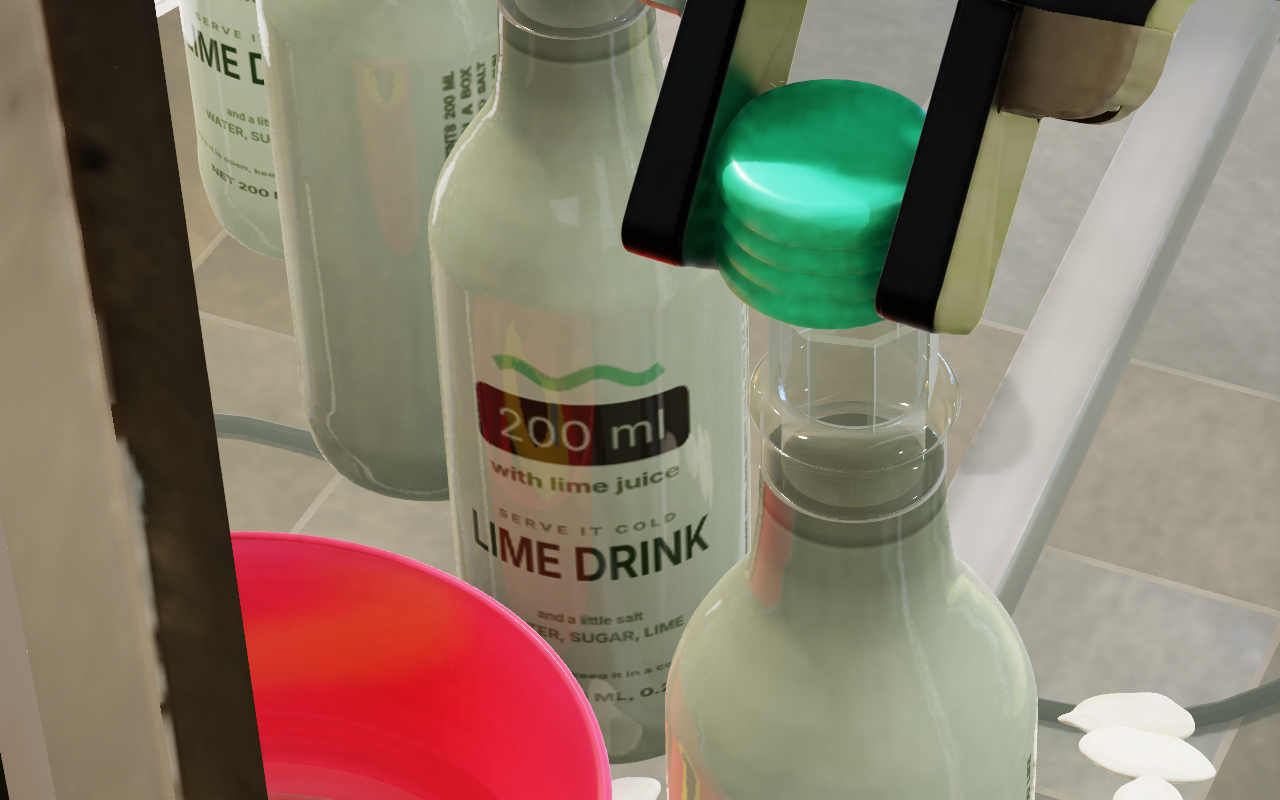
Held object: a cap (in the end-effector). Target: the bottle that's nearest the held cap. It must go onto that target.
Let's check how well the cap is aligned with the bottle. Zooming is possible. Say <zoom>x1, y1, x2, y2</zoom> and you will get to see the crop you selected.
<zoom>590, 0, 1060, 470</zoom>
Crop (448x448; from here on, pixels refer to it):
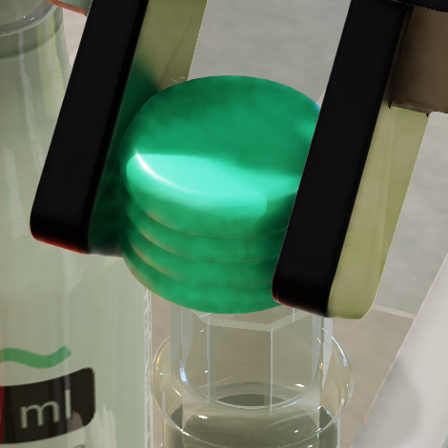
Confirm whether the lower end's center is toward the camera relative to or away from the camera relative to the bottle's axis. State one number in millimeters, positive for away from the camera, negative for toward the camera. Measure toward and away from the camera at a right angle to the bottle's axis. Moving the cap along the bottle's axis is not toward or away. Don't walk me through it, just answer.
-10.3
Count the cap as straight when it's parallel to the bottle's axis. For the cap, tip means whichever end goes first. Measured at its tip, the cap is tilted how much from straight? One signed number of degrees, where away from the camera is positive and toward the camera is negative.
+2°
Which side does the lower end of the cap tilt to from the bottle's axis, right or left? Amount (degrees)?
Left, 1°
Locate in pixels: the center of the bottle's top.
(252, 280)
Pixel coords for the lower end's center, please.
(228, 247)
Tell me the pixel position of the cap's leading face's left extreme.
(119, 246)
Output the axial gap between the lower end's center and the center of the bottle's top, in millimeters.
13.0 mm
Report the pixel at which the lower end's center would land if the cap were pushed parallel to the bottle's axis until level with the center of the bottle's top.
(228, 332)
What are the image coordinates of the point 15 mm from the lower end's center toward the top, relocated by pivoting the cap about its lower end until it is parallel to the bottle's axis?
(228, 145)
